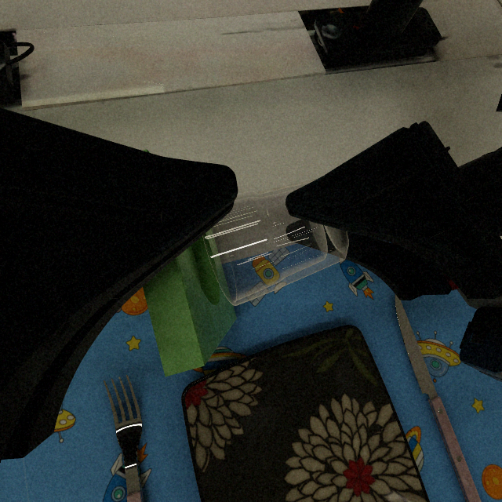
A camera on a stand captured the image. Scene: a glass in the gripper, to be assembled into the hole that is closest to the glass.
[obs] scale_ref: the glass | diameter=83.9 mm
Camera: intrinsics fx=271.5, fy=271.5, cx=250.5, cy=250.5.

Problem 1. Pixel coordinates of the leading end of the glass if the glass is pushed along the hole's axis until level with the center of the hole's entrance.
[203, 259]

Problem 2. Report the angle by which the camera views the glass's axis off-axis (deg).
79 deg

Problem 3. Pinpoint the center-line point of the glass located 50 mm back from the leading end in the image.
[280, 234]

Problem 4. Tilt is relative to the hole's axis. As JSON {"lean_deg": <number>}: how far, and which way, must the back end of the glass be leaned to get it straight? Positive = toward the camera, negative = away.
{"lean_deg": -2}

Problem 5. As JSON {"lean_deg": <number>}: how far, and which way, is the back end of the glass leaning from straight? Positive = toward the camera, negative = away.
{"lean_deg": 2}

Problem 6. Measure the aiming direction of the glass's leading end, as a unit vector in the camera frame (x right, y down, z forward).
[-0.95, 0.30, 0.07]

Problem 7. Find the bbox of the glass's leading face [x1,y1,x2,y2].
[198, 203, 237, 306]

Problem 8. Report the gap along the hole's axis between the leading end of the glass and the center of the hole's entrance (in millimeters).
13.3 mm

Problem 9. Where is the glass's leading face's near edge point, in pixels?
[208, 258]

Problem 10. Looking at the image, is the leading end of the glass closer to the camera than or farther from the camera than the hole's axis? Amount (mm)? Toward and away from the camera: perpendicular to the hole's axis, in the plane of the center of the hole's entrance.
Hard to tell from this view: probably between 7.0 mm closer and 9.0 mm farther. A closer look or another angle would help.

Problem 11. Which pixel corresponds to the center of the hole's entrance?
[202, 252]

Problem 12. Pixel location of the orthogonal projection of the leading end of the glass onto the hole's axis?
[218, 248]
